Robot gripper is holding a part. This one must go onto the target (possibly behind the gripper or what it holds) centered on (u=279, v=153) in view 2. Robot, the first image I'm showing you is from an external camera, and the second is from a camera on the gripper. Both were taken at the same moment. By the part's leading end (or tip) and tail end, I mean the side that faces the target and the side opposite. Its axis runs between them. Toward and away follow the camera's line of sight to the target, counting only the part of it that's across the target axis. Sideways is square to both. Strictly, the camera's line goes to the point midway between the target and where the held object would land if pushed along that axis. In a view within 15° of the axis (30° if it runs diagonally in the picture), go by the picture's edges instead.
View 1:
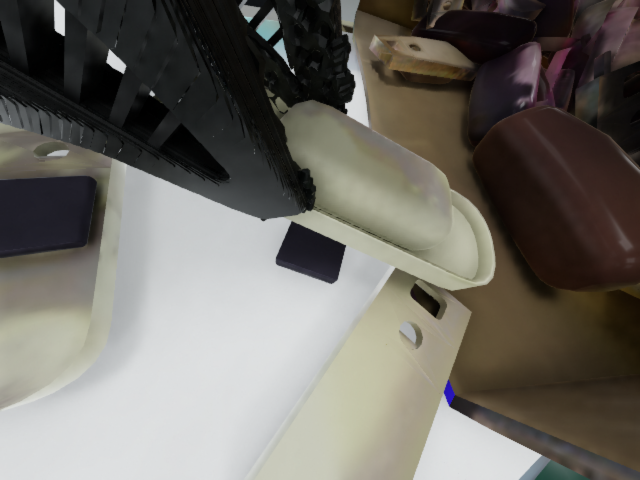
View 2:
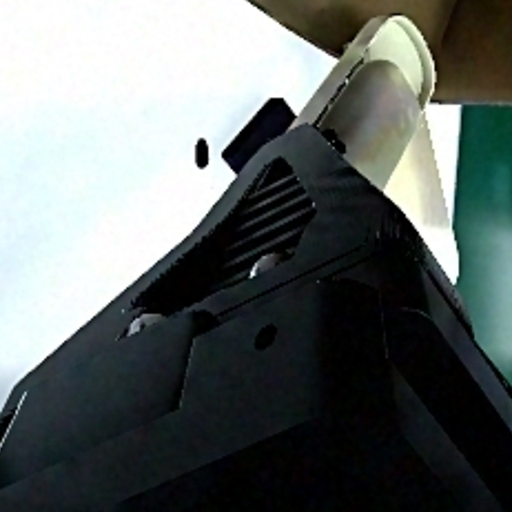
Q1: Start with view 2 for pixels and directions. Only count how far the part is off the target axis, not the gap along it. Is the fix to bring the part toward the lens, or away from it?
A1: Away from the lens, 5 mm.
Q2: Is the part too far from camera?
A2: No
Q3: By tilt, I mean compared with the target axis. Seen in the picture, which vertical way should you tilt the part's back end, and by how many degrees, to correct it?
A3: Down, 5°
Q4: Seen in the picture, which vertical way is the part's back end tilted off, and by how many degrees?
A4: Up, 5°
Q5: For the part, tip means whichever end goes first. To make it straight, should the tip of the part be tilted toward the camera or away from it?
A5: The tip should be tilted 4° away from the camera.
